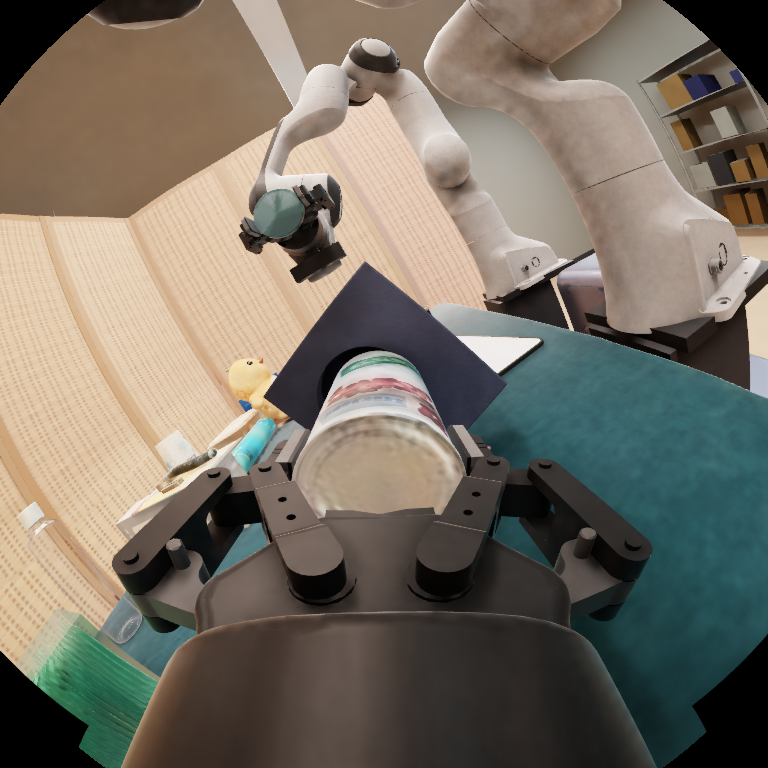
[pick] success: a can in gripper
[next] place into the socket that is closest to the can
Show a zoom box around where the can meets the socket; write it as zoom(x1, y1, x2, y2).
zoom(230, 300, 510, 580)
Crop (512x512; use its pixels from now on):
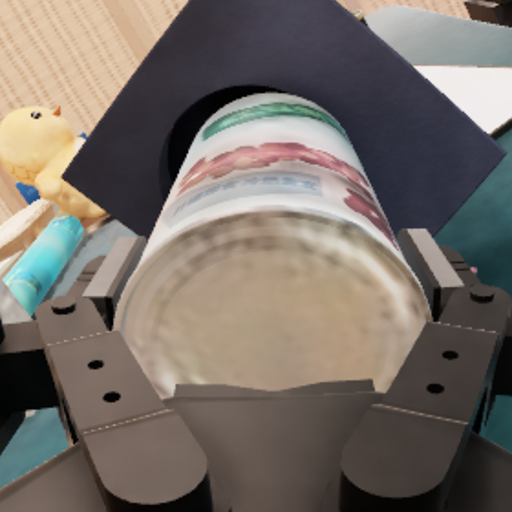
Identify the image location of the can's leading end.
(271, 177)
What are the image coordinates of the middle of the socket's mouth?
(249, 176)
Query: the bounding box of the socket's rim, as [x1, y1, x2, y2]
[158, 85, 341, 259]
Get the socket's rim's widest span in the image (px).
183 px
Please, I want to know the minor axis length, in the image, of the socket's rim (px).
174 px
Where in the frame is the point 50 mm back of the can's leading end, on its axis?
(273, 231)
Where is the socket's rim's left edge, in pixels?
(158, 176)
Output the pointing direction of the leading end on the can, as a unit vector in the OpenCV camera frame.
[-0.02, -0.28, 0.96]
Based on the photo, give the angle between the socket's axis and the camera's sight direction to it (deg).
17.7 degrees
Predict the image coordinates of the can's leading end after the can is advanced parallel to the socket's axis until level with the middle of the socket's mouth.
(271, 176)
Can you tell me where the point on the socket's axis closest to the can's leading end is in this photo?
(249, 177)
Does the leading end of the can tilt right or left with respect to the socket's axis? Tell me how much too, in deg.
Right, 0.6 degrees
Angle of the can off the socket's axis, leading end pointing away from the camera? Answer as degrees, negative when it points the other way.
-0.8
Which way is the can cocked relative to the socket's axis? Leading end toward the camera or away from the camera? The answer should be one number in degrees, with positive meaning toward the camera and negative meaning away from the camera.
+0.8
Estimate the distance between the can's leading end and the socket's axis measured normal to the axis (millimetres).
8 mm
